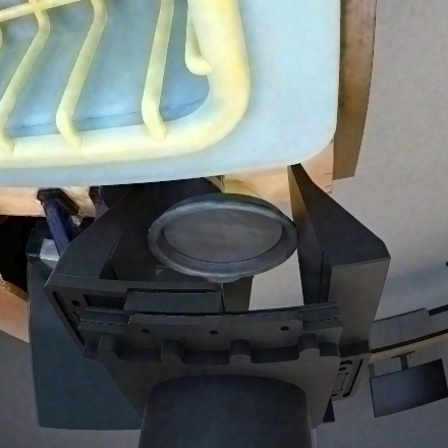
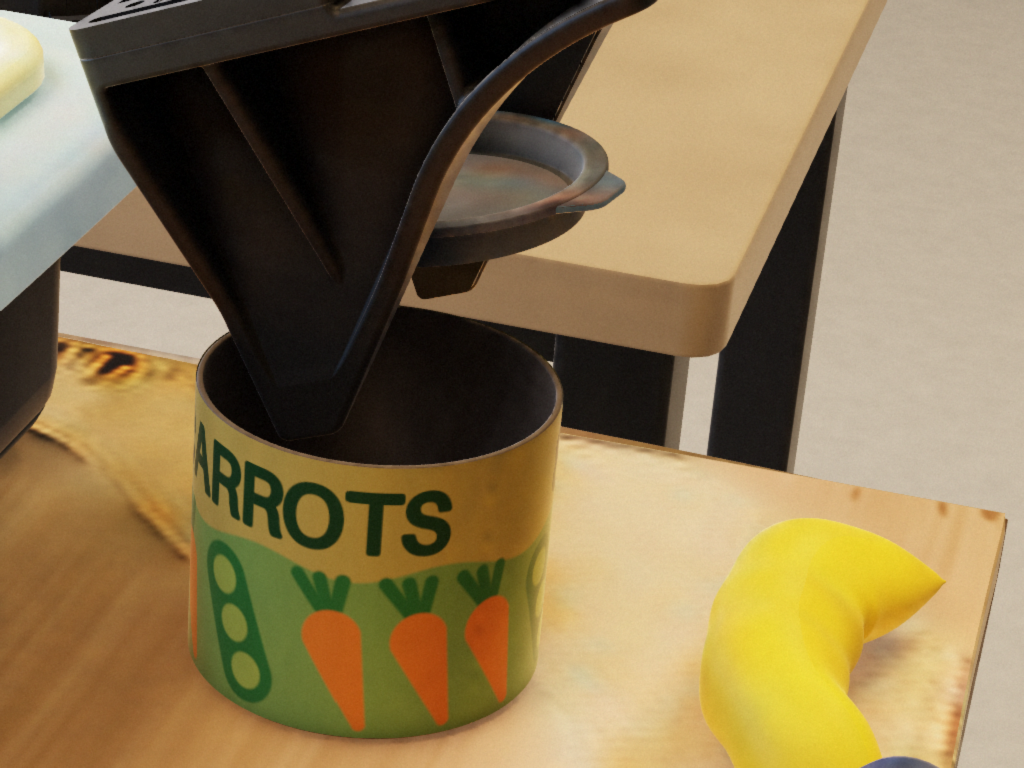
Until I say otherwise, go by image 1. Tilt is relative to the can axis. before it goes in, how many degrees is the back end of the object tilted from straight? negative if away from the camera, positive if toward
+7°

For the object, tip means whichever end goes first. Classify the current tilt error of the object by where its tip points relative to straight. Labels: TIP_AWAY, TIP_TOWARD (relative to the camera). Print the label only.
TIP_AWAY

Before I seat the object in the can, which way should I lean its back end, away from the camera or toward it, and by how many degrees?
Away from the camera, by 7 degrees.

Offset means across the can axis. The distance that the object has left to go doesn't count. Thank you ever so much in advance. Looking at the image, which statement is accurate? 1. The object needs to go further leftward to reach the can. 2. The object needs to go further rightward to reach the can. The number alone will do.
1

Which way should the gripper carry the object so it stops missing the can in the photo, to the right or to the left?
It should carry it to the left.

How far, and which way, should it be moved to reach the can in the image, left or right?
30 mm left

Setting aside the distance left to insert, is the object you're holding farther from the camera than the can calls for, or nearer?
Nearer
